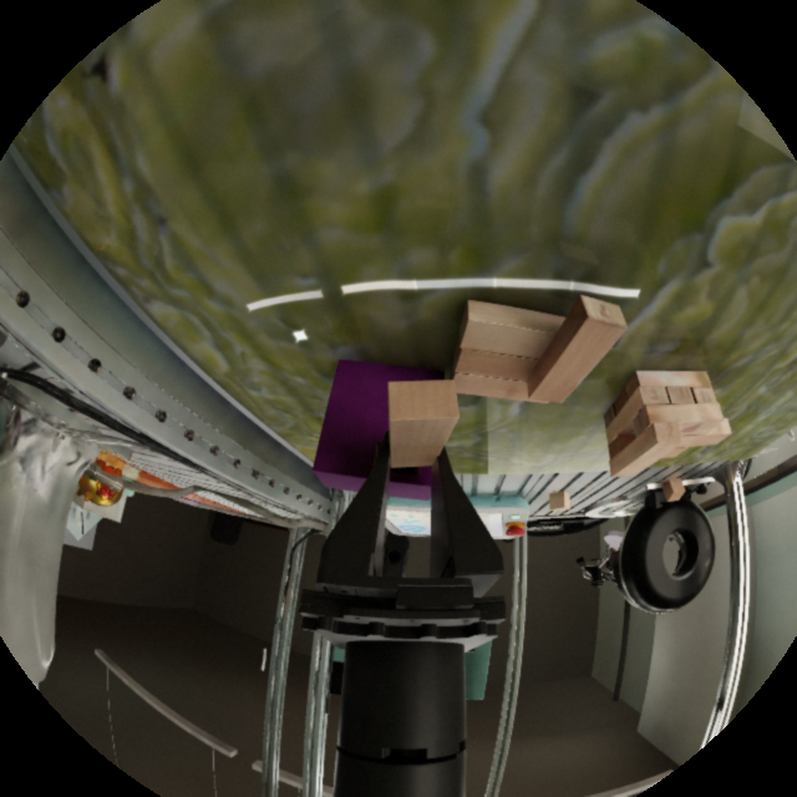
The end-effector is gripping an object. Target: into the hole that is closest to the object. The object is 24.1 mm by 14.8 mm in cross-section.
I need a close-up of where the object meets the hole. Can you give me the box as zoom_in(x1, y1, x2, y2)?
zoom_in(310, 360, 480, 530)
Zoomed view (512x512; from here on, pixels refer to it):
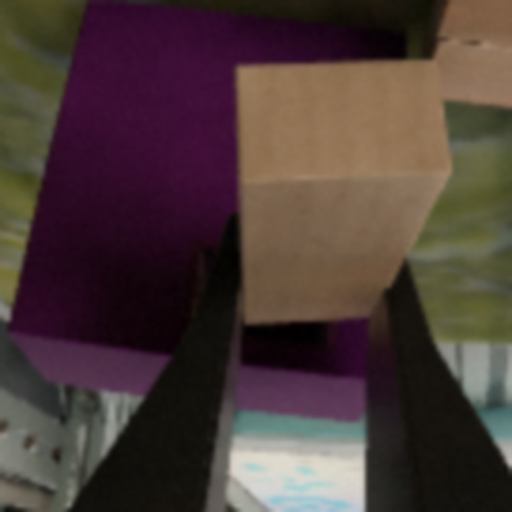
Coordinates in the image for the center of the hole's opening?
[262, 295]
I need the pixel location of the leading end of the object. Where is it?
[306, 283]
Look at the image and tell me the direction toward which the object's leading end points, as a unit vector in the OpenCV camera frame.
[-0.02, 0.42, 0.91]
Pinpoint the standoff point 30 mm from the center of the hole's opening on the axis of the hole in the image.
[267, 241]
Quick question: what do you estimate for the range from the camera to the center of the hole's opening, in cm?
19.4 cm
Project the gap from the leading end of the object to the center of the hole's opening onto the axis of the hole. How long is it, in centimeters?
1.3 cm
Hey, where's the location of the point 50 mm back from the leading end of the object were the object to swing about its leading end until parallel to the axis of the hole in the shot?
[329, 168]
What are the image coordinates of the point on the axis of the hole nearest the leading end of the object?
[264, 274]
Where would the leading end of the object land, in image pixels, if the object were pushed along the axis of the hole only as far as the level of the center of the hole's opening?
[302, 303]
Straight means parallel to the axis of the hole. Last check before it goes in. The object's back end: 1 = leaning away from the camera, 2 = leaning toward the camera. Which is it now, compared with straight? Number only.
2
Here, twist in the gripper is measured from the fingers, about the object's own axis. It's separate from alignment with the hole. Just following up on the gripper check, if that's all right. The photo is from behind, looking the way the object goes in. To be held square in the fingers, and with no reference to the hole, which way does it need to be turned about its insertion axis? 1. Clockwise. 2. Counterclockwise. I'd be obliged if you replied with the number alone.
1
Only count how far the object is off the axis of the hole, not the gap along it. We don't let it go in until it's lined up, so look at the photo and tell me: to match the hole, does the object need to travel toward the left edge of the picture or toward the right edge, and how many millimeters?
Toward the left edge, 8 mm
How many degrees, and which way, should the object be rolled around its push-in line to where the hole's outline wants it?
10° clockwise.
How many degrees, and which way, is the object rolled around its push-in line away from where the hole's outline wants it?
10° counterclockwise.
